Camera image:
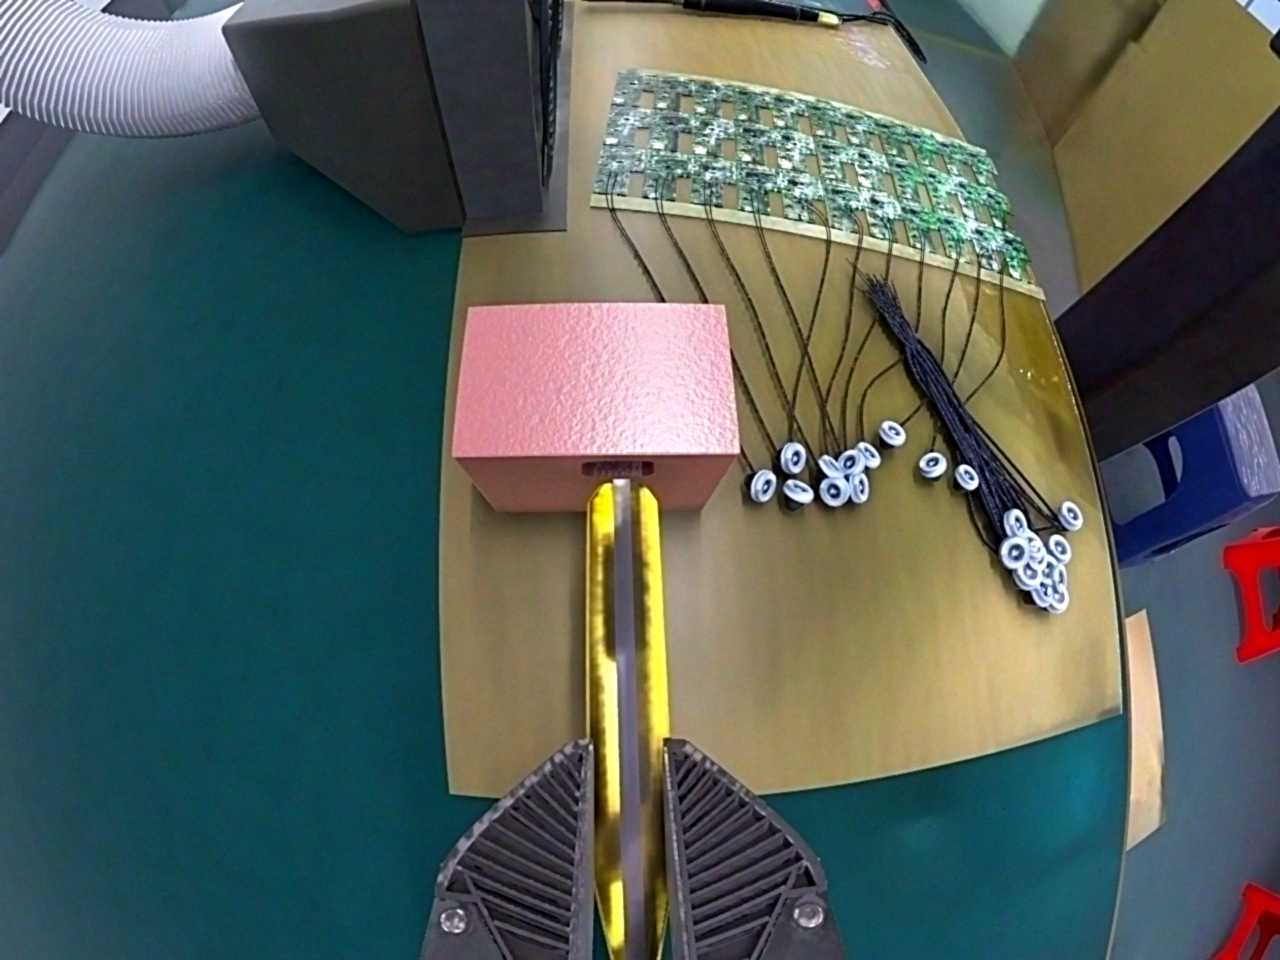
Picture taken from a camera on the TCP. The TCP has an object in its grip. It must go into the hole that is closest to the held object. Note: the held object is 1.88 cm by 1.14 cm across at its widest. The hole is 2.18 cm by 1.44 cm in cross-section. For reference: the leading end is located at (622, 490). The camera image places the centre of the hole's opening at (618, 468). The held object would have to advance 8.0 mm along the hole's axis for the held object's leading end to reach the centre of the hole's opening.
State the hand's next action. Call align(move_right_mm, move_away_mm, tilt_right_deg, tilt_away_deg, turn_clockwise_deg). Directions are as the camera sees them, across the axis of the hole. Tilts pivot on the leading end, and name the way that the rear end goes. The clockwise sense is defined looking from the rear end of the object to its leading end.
align(-1.0, 5.0, 0, 15, 2)

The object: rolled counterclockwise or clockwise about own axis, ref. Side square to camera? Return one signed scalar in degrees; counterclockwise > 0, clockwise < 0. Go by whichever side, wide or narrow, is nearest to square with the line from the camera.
1

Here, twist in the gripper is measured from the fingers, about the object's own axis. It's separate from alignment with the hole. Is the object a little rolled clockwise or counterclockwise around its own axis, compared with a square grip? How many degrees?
1° counterclockwise

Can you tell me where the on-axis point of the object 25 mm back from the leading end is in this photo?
(623, 574)

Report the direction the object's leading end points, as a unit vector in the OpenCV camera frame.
[-0.03, -0.85, 0.53]

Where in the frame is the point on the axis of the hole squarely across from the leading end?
(618, 495)

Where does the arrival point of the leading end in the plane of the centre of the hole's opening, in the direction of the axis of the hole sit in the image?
(621, 463)
